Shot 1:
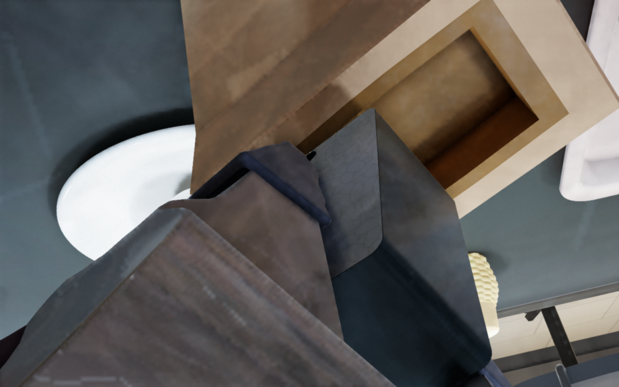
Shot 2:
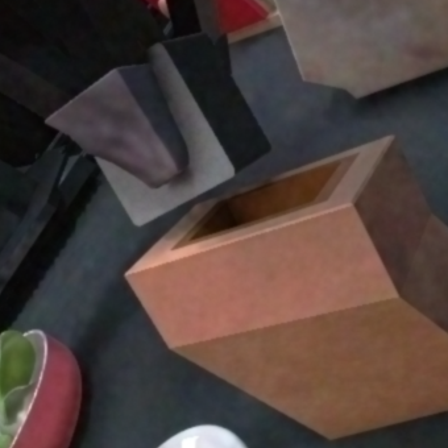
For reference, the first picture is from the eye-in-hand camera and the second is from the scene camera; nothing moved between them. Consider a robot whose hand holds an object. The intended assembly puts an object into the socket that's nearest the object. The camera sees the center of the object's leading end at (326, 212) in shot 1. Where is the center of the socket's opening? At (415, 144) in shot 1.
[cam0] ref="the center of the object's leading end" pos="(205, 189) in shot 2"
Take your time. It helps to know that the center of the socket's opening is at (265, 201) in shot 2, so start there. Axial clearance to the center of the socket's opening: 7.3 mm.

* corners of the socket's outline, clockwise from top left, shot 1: (289, 168), (471, 23), (540, 121), (368, 244)
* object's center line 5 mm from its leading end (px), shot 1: (325, 229)
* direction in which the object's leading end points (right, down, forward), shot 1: [0.06, -0.52, 0.85]
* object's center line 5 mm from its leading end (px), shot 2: (196, 173)
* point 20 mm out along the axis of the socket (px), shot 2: (227, 132)
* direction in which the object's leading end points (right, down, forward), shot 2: [0.49, 0.87, 0.09]
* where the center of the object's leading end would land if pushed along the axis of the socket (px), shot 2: (218, 212)
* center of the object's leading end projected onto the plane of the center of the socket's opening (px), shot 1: (321, 190)

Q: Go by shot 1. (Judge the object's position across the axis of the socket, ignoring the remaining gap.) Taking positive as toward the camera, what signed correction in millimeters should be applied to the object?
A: +2.2 mm

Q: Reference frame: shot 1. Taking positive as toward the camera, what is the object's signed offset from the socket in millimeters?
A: -2.2 mm

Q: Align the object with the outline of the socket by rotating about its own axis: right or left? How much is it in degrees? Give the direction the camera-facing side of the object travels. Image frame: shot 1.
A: right, 1 degree

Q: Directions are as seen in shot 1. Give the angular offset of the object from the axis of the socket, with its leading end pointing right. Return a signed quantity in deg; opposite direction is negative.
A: 9

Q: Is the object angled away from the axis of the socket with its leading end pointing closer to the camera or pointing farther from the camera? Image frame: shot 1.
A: farther

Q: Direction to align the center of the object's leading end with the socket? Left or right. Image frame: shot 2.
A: right

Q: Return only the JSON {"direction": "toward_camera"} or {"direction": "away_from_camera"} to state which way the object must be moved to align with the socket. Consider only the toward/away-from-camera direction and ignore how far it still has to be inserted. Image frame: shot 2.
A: {"direction": "toward_camera"}

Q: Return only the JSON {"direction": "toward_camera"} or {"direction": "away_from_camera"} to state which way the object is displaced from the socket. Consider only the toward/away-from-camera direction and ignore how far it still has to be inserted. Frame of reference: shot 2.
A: {"direction": "away_from_camera"}
